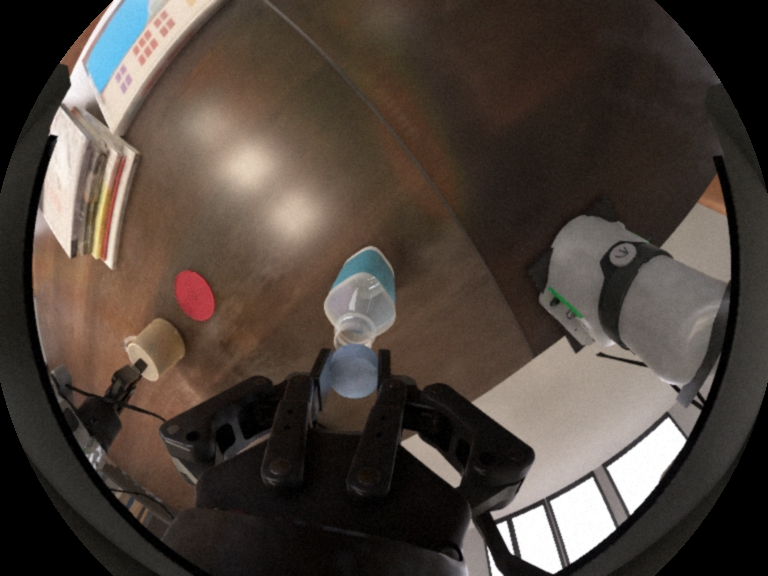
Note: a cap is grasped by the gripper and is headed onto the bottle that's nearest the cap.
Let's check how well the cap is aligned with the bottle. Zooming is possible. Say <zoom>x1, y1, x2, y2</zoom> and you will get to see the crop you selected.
<zoom>310, 310, 410, 410</zoom>
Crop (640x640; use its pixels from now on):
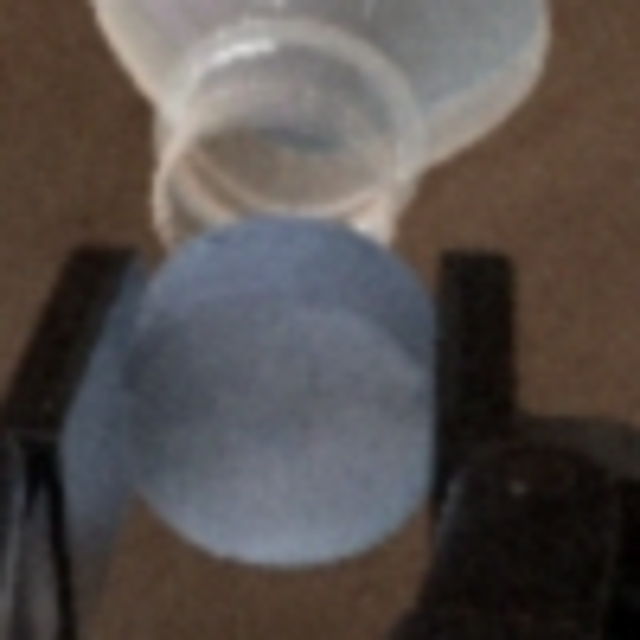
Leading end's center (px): (290, 355)
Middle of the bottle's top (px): (271, 219)
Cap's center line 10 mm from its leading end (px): (281, 404)
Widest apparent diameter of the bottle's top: 244 px
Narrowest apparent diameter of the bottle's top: 195 px
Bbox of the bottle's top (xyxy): [153, 115, 393, 315]
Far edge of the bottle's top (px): (254, 312)
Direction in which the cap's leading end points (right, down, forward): [-0.02, -0.19, 0.98]
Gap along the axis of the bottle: 24.0 mm
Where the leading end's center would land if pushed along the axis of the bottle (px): (314, 217)
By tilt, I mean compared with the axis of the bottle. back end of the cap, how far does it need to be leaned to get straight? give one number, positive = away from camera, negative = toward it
+12.1°
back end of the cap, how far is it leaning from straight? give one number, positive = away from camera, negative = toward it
-12.1°
